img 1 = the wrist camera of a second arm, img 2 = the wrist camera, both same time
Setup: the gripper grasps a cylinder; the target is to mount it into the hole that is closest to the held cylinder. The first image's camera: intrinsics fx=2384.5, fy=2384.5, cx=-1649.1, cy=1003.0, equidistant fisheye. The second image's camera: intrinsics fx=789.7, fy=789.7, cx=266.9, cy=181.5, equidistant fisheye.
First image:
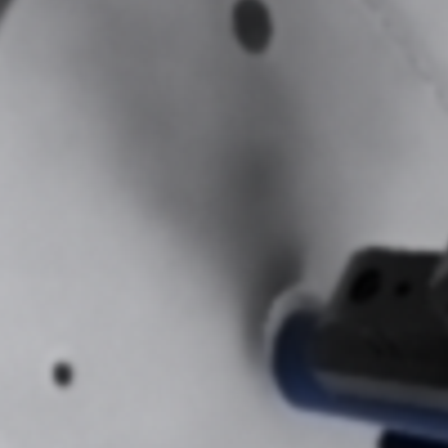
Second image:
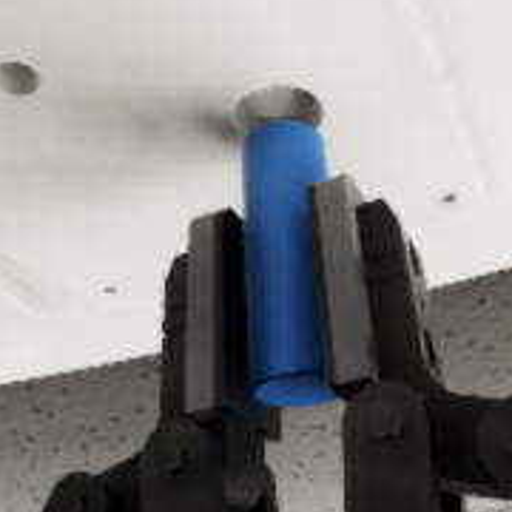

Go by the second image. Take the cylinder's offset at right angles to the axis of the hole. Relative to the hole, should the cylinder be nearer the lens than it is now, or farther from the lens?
Nearer
